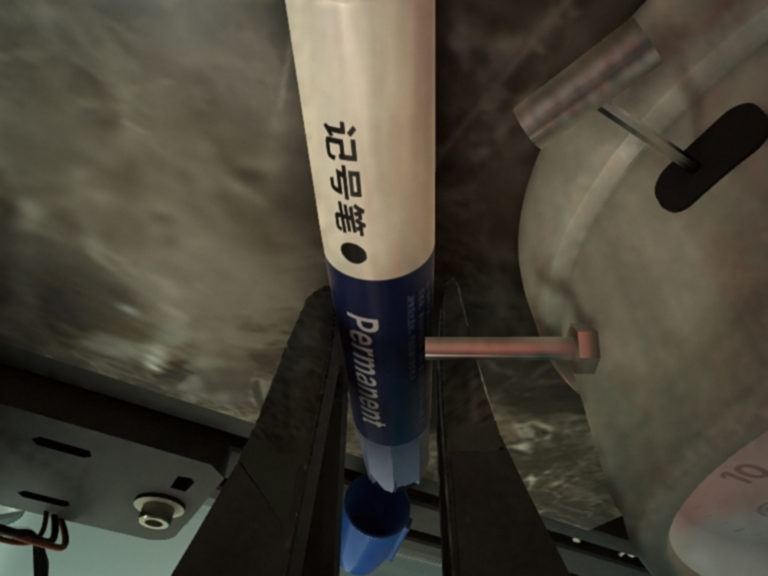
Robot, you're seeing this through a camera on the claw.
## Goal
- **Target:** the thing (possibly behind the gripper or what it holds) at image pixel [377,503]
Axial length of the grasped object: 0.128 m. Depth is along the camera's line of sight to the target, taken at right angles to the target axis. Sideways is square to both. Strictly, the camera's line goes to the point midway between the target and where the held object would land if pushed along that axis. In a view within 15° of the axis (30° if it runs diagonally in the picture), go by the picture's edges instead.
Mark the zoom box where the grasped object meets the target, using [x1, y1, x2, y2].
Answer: [310, 270, 600, 560]
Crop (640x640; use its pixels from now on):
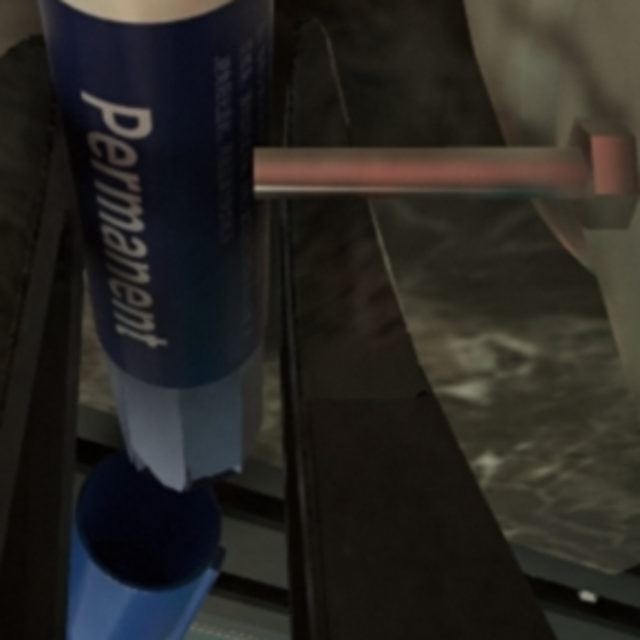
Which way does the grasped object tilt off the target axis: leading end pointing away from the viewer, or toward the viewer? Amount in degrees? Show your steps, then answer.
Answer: Leading end at (190, 423)
50 mm back along its center line: (172, 189)
If it were straight, that would be at (293, 175)
The difference has a component of 50.7 px toward the viewer
At about 7.36 px/mm, that's 50.7 / 7.36 = 6.9 mm
Its rear end leans asin(6.9 / 50) = 8° that way, so its leading end points away from the viewer
So: Away, 8°
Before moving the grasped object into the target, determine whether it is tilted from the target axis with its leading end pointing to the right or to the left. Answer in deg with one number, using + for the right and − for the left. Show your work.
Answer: Leading end at (190, 423)
50 mm back along its center line: (172, 189)
If it were straight, that would be at (293, 175)
The difference has a component of 104.5 px to the left
At about 10.01 px/mm, that's 104.5 / 10.01 = 10.4 mm
Its rear end leans asin(10.4 / 50) = 12° that way, so its leading end points to the right
So: 12
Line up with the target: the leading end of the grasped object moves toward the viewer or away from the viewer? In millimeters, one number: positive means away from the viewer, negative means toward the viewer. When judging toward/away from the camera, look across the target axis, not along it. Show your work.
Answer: Leading end at (190, 423), target at (149, 515)
Gap along the axis ≈ 20.1 mm
Pushed straight in, it lands at (160, 494)
Its miss has a component of 23.0 px away from the viewer
Scale that way ≈ 6.73 px/mm
Offset = 23.0 / 6.73 = 3.4 mm
So: -3.4
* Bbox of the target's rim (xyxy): [81, 450, 216, 585]
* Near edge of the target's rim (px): (123, 579)
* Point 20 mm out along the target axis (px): (179, 444)
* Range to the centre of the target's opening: 17.6 cm
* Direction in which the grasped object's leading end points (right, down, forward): [0.05, 0.70, 0.72]
